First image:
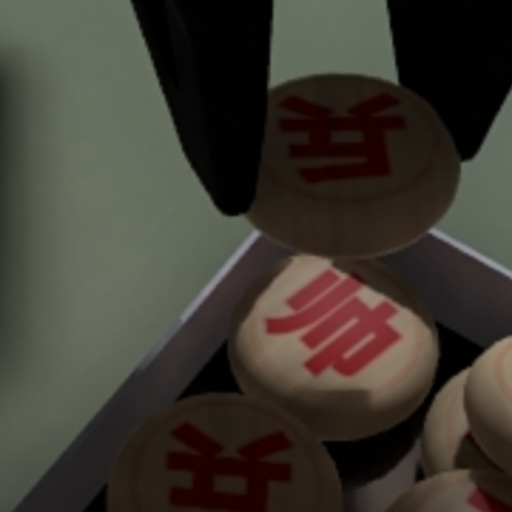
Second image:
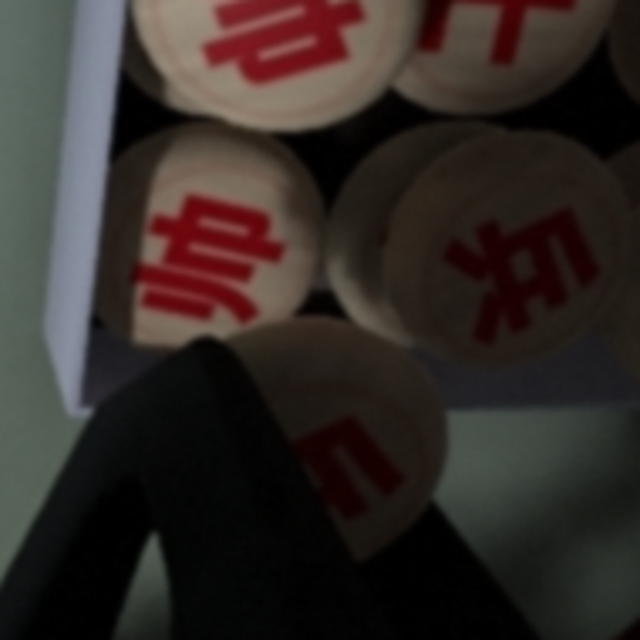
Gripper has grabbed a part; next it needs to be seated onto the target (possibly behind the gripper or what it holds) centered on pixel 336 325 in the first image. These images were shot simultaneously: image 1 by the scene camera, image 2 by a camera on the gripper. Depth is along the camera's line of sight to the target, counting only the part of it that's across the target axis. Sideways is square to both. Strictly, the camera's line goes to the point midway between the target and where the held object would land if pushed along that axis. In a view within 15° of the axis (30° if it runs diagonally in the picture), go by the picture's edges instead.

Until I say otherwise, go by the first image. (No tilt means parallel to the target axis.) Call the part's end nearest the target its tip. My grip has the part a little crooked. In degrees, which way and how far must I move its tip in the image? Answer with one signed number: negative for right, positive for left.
5°
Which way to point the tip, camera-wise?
Away from the camera.
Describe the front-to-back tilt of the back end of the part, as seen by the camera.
Leaning away from the camera
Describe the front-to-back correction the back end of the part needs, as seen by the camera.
Leaning toward the camera
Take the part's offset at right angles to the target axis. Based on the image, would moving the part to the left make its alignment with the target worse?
Yes
